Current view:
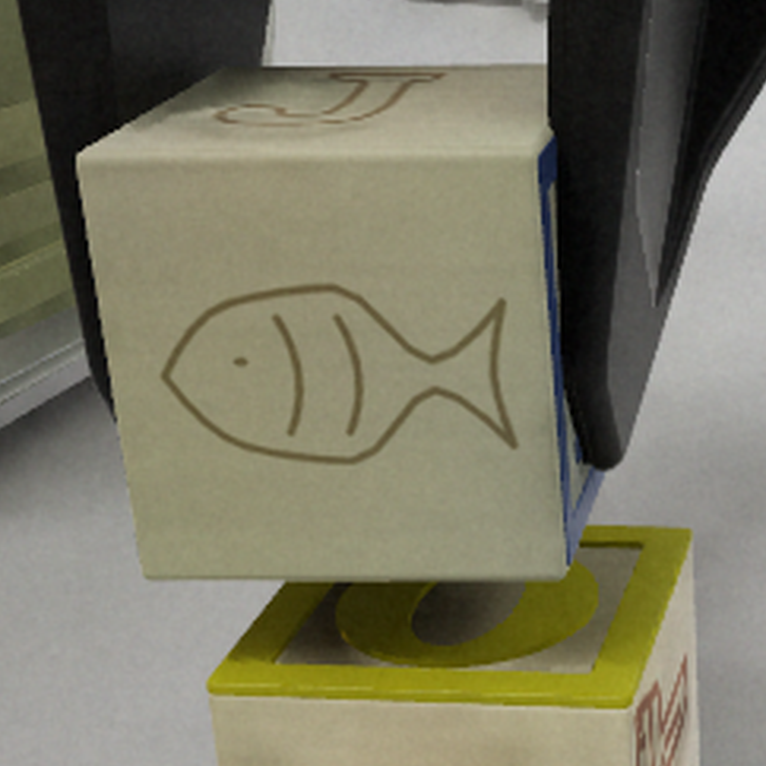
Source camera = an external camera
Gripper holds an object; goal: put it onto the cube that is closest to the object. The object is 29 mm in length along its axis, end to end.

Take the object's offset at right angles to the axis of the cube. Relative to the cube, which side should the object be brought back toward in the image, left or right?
Right
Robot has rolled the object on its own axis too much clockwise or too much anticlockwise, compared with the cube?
anticlockwise
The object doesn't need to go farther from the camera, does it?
No, it doesn't.
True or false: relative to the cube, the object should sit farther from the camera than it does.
False
